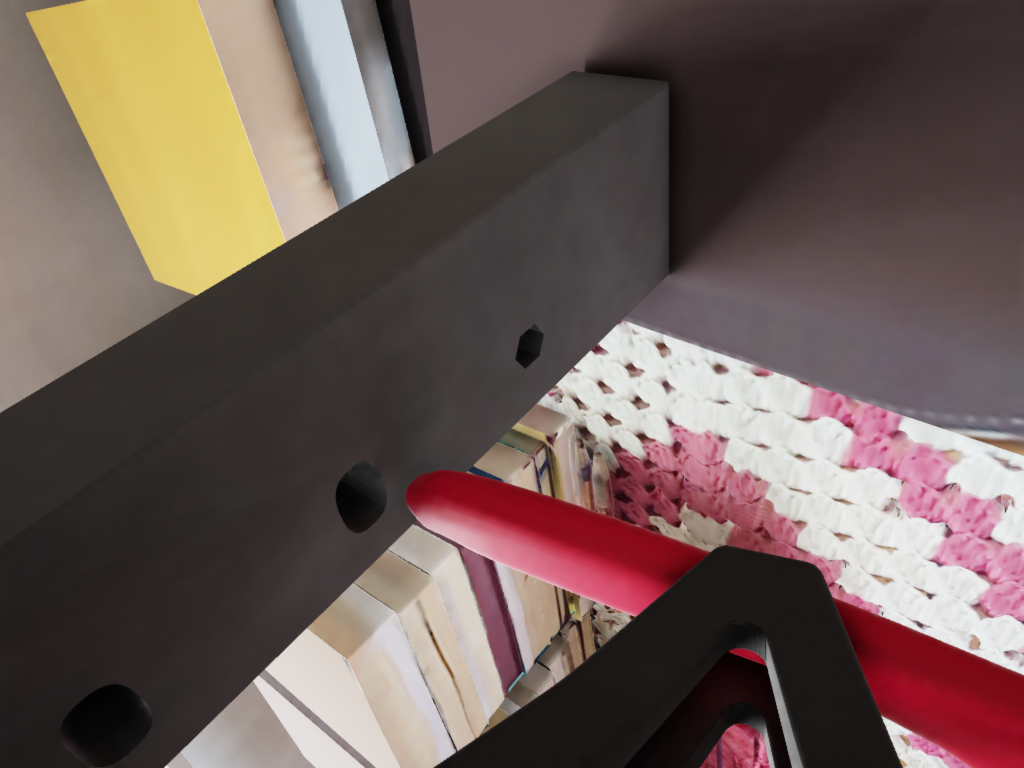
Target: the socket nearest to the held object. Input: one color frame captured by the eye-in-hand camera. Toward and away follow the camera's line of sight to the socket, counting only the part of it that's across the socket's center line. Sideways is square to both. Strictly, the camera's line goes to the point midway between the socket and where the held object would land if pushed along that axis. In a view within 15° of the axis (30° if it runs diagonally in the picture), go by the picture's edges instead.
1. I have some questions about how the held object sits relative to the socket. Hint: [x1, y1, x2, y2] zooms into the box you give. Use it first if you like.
[240, 220, 730, 710]
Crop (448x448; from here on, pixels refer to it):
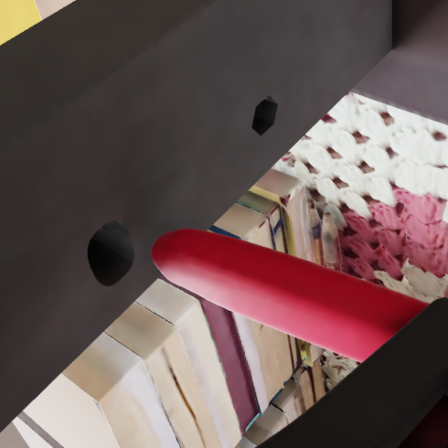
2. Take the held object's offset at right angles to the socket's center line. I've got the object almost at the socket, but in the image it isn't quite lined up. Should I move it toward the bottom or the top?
bottom
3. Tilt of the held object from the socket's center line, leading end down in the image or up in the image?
down
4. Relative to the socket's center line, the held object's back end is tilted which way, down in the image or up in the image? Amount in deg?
up, 7°
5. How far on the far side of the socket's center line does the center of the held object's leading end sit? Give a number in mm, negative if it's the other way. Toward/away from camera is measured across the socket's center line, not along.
+0.5
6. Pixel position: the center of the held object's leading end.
(157, 246)
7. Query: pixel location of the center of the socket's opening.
(111, 253)
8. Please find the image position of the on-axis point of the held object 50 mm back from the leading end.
(364, 326)
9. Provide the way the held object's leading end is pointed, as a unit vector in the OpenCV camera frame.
[-0.81, -0.20, 0.55]
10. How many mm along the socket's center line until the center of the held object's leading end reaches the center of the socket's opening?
9.6 mm
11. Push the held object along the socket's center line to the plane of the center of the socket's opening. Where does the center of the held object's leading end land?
(128, 229)
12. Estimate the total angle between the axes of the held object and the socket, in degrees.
8°
